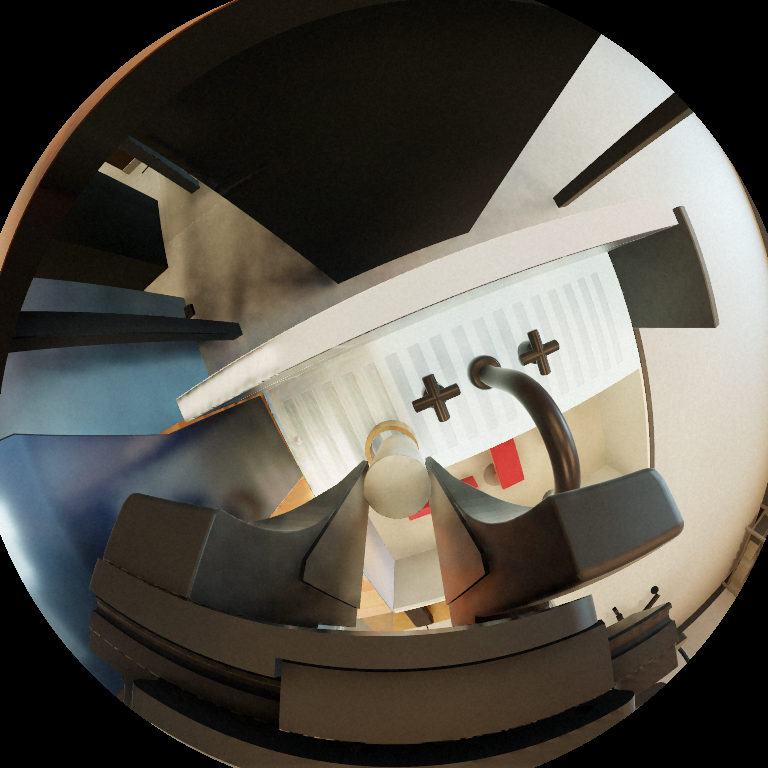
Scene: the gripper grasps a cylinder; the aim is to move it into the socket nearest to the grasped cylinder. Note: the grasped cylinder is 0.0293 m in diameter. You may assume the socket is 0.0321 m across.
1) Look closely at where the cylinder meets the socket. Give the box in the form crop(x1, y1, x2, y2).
crop(280, 400, 470, 590)
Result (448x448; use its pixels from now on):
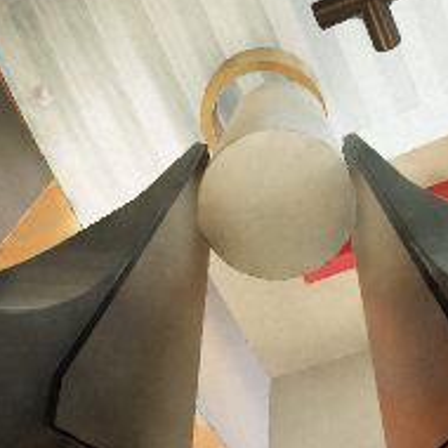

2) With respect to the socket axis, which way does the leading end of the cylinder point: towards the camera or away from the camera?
Away

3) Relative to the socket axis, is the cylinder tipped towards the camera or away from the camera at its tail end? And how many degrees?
Towards, 13 deg
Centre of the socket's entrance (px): (263, 120)
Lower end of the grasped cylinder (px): (279, 127)
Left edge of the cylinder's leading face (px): (231, 125)
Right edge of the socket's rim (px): (315, 121)
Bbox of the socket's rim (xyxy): [212, 72, 315, 166]
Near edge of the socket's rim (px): (264, 71)
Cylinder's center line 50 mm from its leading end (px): (278, 162)
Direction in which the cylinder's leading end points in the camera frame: [0.05, 0.08, 1.00]
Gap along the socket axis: 4 mm
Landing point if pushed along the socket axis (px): (279, 122)
